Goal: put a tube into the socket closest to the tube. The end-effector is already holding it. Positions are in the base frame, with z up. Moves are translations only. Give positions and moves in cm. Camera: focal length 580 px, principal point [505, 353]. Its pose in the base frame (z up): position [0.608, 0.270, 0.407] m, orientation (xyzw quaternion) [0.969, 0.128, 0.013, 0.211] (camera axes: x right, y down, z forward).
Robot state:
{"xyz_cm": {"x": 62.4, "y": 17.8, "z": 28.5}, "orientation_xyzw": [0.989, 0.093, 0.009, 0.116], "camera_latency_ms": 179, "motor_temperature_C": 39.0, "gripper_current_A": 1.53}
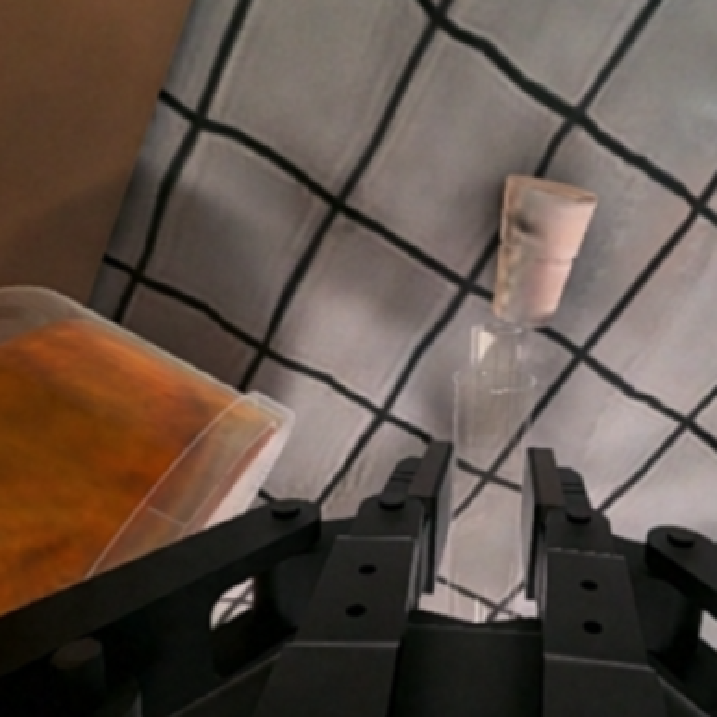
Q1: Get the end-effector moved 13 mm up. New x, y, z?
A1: {"x": 62.4, "y": 17.8, "z": 29.8}
